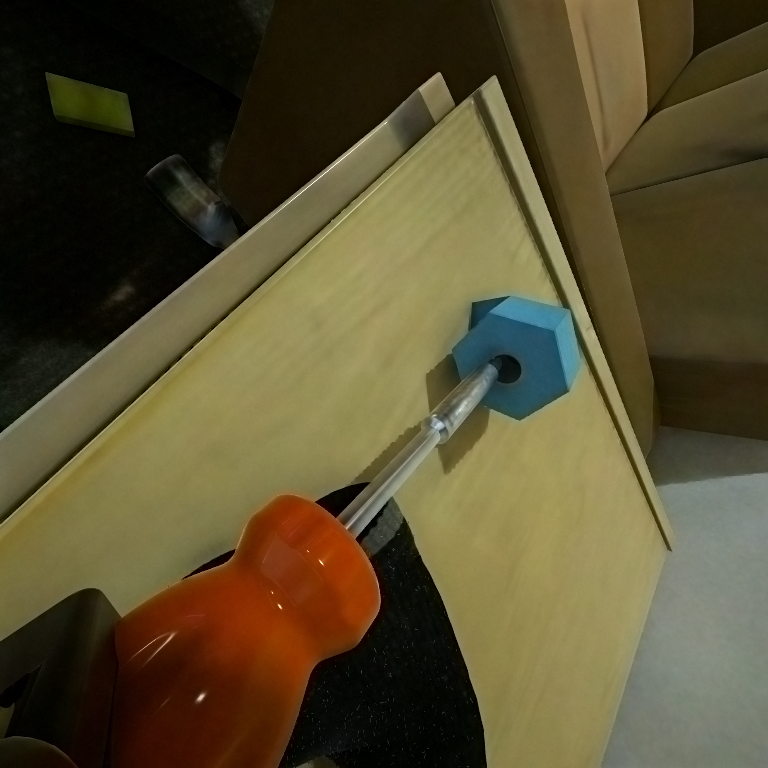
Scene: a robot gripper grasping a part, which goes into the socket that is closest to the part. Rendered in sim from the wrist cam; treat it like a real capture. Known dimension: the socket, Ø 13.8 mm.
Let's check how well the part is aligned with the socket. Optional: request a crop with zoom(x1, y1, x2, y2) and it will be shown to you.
zoom(450, 300, 550, 400)
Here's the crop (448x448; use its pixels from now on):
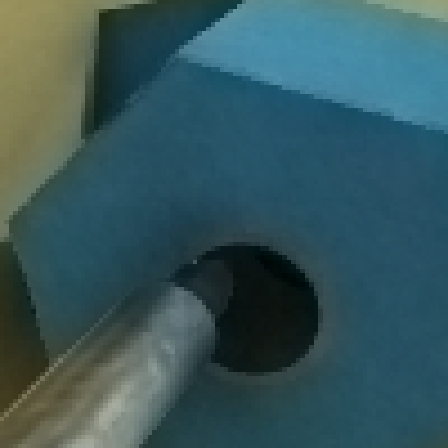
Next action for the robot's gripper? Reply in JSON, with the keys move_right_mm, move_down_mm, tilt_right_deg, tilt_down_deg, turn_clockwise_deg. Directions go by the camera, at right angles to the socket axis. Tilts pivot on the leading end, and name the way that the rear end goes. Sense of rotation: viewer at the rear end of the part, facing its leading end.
{"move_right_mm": 3.0, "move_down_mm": 3.9, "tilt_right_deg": 0, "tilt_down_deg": 0, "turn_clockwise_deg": 0}
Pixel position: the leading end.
[221, 267]
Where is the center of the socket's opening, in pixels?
[246, 310]
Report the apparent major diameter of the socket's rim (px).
147 px
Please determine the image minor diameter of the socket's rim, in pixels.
126 px
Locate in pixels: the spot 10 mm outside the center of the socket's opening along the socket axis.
[210, 351]
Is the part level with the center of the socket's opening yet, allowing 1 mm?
yes
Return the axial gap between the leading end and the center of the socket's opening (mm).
0.4 mm
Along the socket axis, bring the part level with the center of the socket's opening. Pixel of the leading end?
[223, 266]
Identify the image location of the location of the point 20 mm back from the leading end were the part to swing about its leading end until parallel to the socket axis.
[144, 350]
